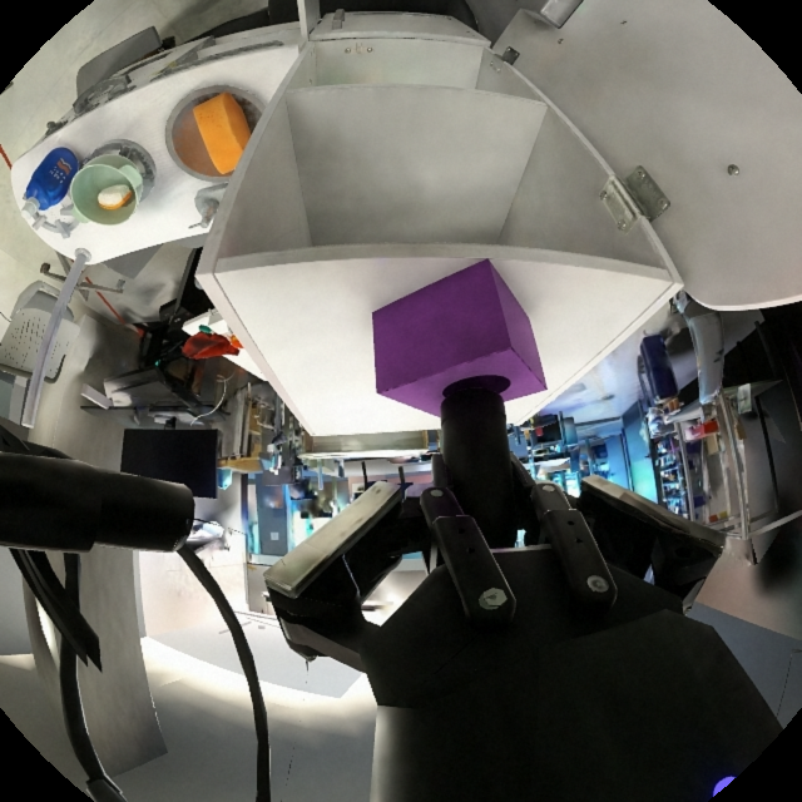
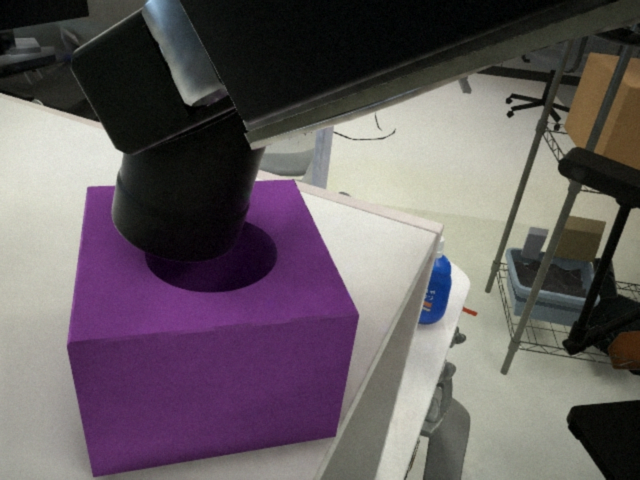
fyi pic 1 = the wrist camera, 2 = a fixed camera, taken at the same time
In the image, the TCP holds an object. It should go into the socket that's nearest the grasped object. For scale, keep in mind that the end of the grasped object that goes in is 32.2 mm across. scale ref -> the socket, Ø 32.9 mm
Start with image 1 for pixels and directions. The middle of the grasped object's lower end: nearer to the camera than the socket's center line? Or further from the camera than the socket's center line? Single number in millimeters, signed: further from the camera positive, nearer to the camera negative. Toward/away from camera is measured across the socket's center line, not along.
10.2
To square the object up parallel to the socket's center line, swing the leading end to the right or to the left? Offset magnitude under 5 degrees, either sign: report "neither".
neither
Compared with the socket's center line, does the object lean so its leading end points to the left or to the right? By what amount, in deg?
right, 2 degrees
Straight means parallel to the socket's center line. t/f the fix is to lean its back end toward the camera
false
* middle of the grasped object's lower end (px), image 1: (471, 403)
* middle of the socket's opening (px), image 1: (476, 389)
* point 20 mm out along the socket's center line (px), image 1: (483, 430)
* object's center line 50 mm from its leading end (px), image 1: (479, 501)
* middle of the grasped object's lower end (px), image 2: (176, 226)
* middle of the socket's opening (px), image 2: (212, 250)
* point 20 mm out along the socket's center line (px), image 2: (212, 180)
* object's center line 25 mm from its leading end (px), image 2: (197, 139)
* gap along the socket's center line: 3.2 mm
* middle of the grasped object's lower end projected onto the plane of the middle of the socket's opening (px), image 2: (177, 237)
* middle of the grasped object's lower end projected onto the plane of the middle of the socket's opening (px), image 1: (470, 397)
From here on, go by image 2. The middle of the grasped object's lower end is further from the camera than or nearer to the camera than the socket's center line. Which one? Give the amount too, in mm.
further, 6.3 mm
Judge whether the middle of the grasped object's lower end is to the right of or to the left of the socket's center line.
left
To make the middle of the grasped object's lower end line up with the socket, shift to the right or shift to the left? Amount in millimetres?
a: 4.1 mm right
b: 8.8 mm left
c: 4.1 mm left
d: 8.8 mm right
d
